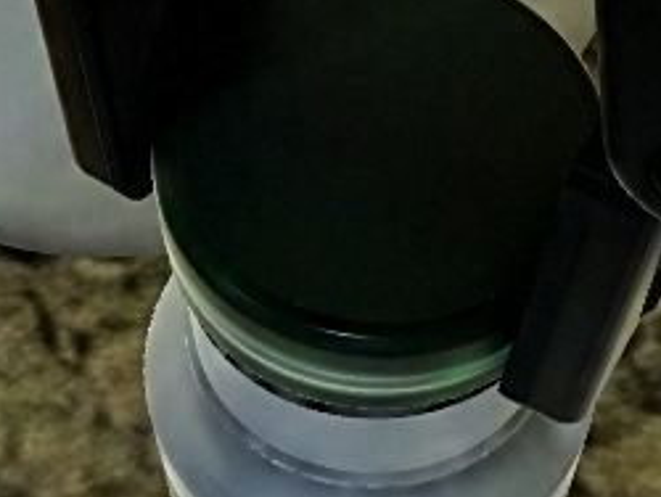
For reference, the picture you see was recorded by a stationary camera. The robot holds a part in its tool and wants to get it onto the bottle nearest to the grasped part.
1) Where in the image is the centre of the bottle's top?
(372, 246)
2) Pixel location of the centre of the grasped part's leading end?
(375, 213)
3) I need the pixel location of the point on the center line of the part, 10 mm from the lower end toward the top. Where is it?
(380, 157)
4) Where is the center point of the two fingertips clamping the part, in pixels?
(366, 226)
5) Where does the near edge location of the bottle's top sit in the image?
(366, 420)
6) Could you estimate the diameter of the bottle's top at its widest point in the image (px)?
383
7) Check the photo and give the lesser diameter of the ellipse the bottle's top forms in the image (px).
316
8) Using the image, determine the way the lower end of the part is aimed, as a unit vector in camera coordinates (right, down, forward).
[0.02, 0.44, 0.90]
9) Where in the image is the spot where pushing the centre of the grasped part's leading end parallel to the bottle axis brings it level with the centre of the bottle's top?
(374, 249)
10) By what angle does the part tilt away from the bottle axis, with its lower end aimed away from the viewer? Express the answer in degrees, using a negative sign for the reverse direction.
6
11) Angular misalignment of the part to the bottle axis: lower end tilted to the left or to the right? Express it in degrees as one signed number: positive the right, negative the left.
-1
